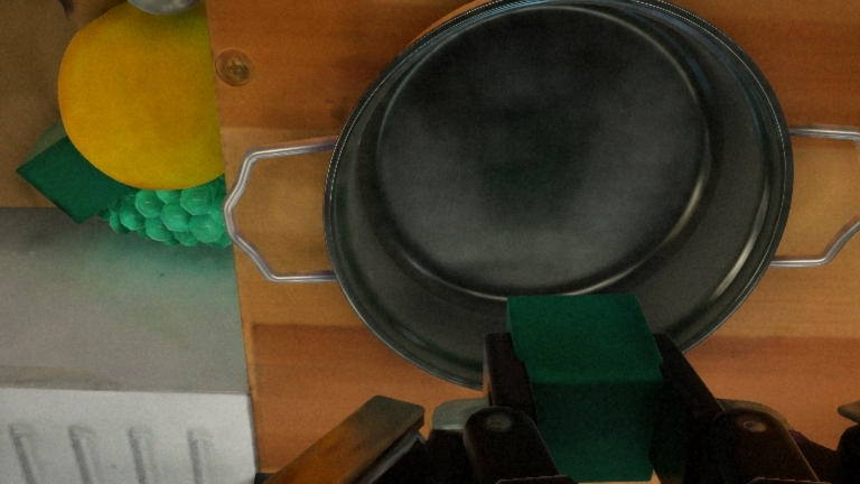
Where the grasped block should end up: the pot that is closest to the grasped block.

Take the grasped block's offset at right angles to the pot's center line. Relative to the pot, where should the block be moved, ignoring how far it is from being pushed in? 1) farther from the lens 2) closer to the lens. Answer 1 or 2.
2
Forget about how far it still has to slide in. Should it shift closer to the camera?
Yes
